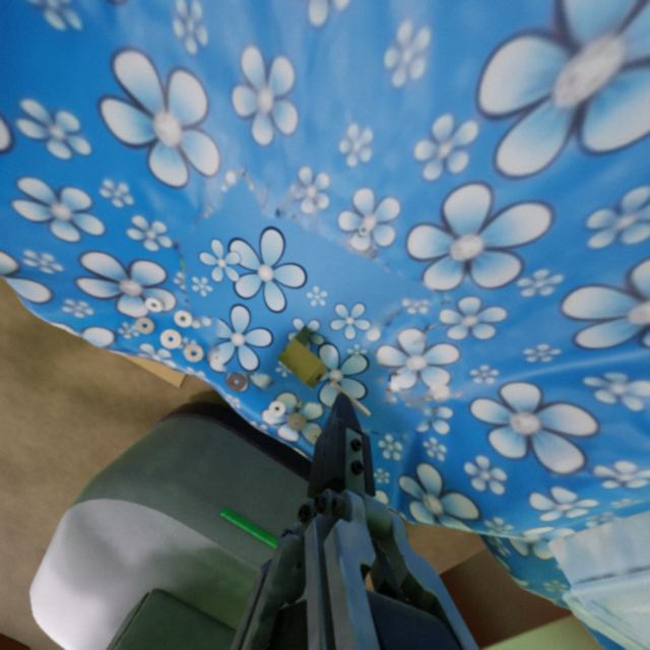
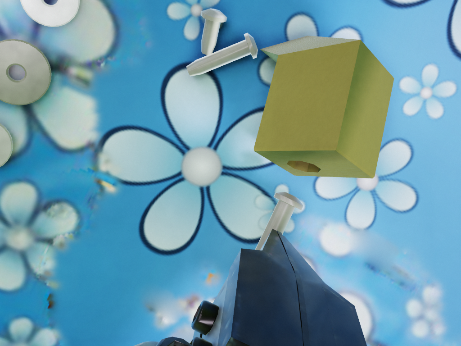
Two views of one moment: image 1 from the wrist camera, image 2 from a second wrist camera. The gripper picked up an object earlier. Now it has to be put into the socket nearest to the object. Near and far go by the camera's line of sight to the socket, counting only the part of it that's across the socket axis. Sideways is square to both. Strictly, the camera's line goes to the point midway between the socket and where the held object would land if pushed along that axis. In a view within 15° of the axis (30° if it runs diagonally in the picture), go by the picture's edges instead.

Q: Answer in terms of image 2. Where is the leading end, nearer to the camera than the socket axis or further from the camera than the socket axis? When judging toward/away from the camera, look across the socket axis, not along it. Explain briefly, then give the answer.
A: Image 2: leading end at [291, 195], socket at [303, 166]
Image 1: leading end at [329, 381], socket at [320, 375]
Let g be the gap along the axis, d the offset away from image 2's camera, and s the offset to the right in image 2
s ≈ -1.4 mm
In image 2 it looks 7.9 mm out along the axis: 0.96 g + 0.28 d = 7.9
In image 1 it looks -1.7 mm across the axis (down is positive): -0.77 d - 0.64 s = -1.7
Solving: g = 7.2 mm, d = 3.4 mm
=> Further
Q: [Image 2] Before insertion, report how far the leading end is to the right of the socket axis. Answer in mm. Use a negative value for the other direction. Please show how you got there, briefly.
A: Leading end at [291, 195], socket at [303, 166]
Gap along the axis ≈ 7.3 mm
Pushed straight in, it lands at [297, 168]
Its miss has a component of 5.5 px to the left
Scale that way ≈ 3.88 px/mm
Offset = 5.5 / 3.88 = 1.4 mm
=> -1.4
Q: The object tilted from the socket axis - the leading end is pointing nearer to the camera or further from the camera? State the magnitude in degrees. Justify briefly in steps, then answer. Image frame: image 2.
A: Leading end at [291, 195]
10 mm back along its center line: [274, 229]
If it were straight, that would be at [282, 232]
The difference has a component of 0.9 px further from the camera
At about 0.55 px/mm, that's 0.9 / 0.55 = 1.6 mm
Its rear end leans asin(1.6 / 10) = 9° that way, so its leading end points nearer to the camera
=> Nearer, 9 deg
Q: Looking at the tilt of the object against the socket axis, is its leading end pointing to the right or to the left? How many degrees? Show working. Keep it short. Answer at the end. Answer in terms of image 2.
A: Leading end at [291, 195]
10 mm back along its center line: [274, 229]
If it were straight, that would be at [282, 232]
The difference has a component of 8.2 px to the left
At about 3.91 px/mm, that's 8.2 / 3.91 = 2.1 mm
Its rear end leans asin(2.1 / 10) = 12° that way, so its leading end points to the right
=> Right, 12 deg
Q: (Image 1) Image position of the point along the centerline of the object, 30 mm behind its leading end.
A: [362, 409]
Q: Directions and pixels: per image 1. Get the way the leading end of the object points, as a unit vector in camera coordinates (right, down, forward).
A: [-0.77, -0.62, 0.16]
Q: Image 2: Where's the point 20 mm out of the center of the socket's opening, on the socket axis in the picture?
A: [285, 242]
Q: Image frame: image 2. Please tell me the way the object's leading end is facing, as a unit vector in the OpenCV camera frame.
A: [0.44, -0.90, 0.03]
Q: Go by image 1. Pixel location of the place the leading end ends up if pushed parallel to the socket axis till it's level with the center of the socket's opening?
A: [322, 374]
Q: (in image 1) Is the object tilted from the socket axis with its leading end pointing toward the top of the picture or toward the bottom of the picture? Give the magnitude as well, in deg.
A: 0 deg
